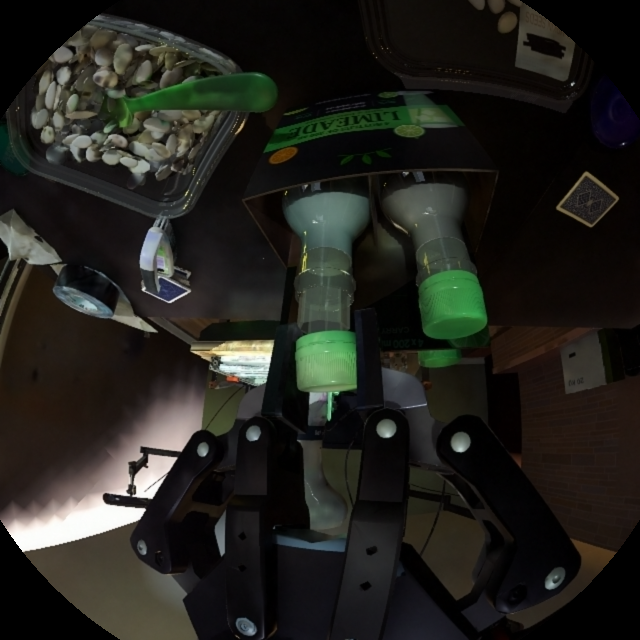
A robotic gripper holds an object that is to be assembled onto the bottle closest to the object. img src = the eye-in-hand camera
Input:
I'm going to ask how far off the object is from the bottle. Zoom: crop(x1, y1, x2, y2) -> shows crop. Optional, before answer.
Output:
crop(260, 280, 400, 420)
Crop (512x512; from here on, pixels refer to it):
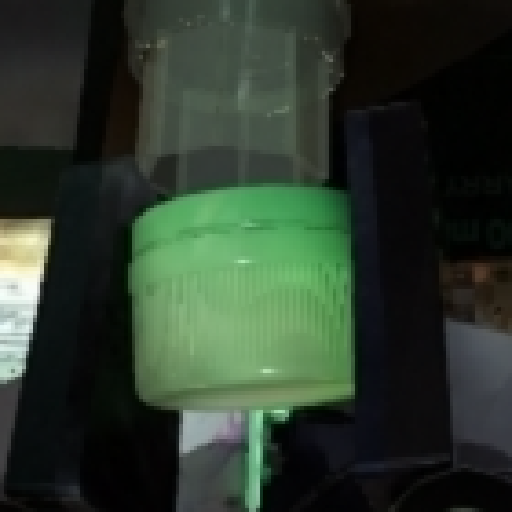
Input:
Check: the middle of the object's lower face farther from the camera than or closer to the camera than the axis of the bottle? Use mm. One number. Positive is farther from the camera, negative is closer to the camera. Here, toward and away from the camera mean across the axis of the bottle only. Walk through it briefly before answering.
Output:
Leading end at (254, 224), bottle at (230, 178)
Gap along the axis ≈ 5.6 mm
Pushed straight on, it lands at (256, 173)
Its miss has a component of 6.1 px closer to the camera
Scale that way ≈ 3.39 px/mm
Offset = 6.1 / 3.39 = 1.8 mm
Final answer: -1.8
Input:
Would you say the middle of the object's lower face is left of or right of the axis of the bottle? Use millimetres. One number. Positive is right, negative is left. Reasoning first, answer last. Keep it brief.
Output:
Leading end at (254, 224), bottle at (230, 178)
Gap along the axis ≈ 5.6 mm
Pushed straight on, it lands at (256, 173)
Its miss has a component of 25.2 px right
Scale that way ≈ 9.53 px/mm
Offset = 25.2 / 9.53 = 2.6 mm
Final answer: 2.6
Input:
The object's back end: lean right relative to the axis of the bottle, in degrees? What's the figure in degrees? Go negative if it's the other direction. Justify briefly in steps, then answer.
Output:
Leading end at (254, 224)
10 mm back along its center line: (260, 320)
If it were straight, that would be at (250, 320)
The difference has a component of 10.2 px right
At about 10.1 px/mm, that's 10.2 / 10.1 = 1.0 mm
Its back end leans asin(1.0 / 10) = 6° that way, so its leading end points left
Final answer: 6
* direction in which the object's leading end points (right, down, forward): [-0.05, -0.93, 0.37]
